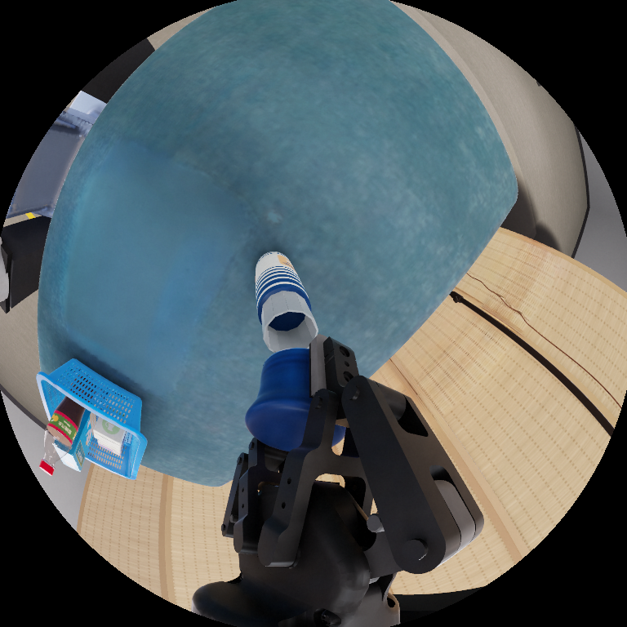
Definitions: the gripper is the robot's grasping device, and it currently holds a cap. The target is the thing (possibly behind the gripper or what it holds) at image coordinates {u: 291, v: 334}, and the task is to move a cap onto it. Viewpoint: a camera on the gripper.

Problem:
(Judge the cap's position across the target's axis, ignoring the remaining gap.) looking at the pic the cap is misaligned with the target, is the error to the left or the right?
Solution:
to the left
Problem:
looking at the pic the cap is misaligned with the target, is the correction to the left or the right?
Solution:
to the right
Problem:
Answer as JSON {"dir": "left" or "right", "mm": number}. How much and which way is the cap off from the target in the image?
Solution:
{"dir": "left", "mm": 1}
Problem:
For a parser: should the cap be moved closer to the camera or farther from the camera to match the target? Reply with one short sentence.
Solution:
It should be moved closer to the camera.
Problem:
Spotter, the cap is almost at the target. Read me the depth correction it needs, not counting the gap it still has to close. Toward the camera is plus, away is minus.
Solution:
+4 mm
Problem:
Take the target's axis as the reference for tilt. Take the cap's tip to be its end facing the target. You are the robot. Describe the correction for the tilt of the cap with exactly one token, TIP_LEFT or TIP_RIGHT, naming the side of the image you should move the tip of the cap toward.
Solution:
TIP_LEFT
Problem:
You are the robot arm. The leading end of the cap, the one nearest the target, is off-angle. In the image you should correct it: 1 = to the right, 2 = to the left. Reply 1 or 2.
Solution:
2
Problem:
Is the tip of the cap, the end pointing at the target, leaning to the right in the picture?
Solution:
Yes
